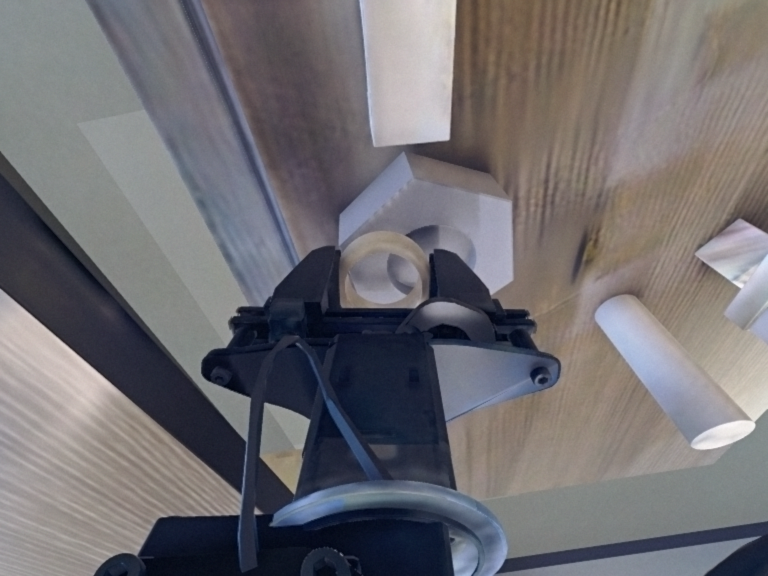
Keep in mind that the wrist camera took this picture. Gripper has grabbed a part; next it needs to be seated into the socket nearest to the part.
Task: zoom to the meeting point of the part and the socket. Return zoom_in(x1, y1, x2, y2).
zoom_in(200, 90, 520, 410)
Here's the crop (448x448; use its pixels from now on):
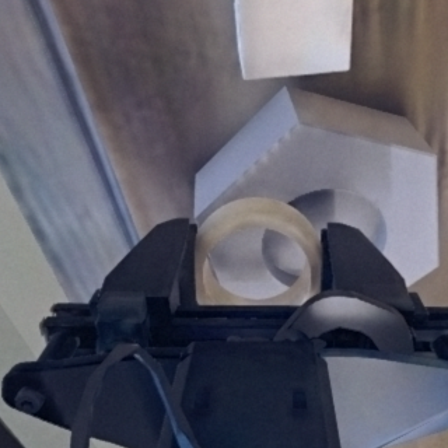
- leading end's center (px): (256, 256)
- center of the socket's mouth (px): (324, 244)
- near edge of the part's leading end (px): (241, 197)
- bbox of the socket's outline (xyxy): [261, 188, 387, 292]
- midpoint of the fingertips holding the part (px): (257, 257)
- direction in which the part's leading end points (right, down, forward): [0.00, -0.47, 0.88]
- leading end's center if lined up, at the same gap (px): (329, 259)
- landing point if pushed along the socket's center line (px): (254, 241)

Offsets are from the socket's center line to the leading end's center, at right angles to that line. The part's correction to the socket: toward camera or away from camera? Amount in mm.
Away from camera, 8.1 mm.

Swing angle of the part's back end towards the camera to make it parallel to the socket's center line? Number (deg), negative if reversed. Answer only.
-12.0

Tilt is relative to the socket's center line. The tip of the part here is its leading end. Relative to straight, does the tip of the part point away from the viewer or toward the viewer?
away
